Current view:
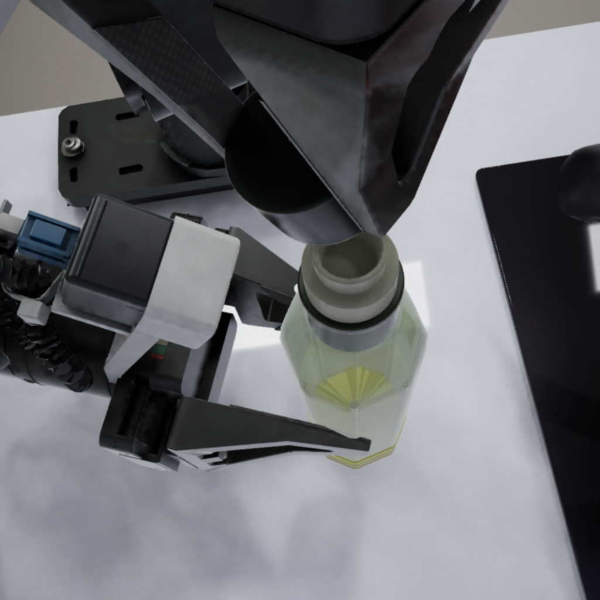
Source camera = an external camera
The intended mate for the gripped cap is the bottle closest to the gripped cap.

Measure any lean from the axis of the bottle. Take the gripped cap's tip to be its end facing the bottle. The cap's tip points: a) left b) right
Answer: b
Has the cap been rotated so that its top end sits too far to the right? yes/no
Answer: no
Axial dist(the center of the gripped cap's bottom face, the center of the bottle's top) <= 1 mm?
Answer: no
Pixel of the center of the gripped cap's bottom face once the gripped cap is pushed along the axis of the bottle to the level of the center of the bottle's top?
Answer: [329, 213]
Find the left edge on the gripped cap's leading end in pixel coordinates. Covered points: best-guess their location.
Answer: [265, 192]
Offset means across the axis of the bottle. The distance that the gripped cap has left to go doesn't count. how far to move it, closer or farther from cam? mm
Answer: closer, 9.3 mm
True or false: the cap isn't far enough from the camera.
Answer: False
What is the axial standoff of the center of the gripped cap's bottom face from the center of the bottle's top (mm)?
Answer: 15.4
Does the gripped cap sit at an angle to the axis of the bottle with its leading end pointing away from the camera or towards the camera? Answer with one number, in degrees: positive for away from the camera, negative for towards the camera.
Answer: 6.3
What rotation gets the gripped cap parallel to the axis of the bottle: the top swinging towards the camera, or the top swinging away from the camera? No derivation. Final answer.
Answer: away
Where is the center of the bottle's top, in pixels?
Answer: [349, 247]
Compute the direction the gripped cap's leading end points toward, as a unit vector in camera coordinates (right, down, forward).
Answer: [0.35, 0.22, 0.91]
